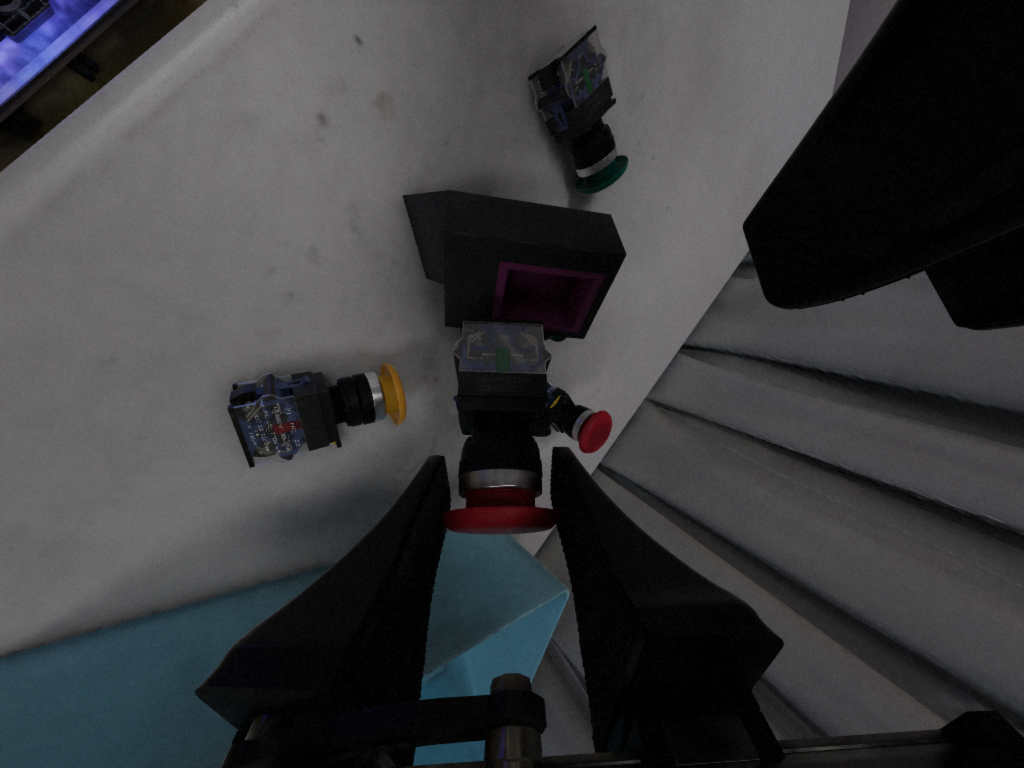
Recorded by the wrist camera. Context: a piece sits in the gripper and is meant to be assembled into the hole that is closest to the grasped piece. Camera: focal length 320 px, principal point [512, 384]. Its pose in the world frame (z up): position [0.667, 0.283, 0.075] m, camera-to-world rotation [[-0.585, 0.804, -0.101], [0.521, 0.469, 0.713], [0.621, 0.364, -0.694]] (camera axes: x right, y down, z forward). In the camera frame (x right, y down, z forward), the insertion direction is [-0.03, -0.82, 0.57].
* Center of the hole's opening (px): [543, 301]
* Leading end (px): [501, 340]
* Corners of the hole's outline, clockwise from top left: [508, 268], [594, 279], [573, 327], [499, 320]
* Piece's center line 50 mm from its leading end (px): [500, 452]
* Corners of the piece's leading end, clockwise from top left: [462, 316], [544, 320], [534, 359], [465, 357]
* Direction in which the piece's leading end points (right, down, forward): [-0.01, -0.88, 0.47]
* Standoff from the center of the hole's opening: 21 mm
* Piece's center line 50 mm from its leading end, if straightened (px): [503, 446]
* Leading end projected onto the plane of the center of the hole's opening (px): [501, 307]
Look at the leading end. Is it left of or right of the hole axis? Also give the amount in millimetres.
Left, 20 mm
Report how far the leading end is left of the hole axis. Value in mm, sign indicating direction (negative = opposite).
20
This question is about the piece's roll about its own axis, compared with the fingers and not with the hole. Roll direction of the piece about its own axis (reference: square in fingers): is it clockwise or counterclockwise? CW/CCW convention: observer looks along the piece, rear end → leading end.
Clockwise
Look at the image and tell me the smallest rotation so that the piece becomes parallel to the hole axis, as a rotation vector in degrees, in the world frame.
[3, -5, -3]
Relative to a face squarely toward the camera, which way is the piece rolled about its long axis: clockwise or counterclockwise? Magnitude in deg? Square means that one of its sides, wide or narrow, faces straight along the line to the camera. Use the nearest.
Clockwise, 2°
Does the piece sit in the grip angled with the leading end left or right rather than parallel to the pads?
Right
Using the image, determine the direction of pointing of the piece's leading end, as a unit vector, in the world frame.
[-0.75, -0.08, -0.65]
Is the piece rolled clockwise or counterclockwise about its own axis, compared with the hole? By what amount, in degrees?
Counterclockwise, 5°
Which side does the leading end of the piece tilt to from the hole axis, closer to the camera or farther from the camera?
Closer
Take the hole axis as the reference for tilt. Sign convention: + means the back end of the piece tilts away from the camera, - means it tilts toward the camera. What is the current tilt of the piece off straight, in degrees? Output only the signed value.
+6
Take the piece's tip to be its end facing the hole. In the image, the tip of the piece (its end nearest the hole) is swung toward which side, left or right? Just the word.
right
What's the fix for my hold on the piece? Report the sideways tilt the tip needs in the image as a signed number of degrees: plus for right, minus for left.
-2°
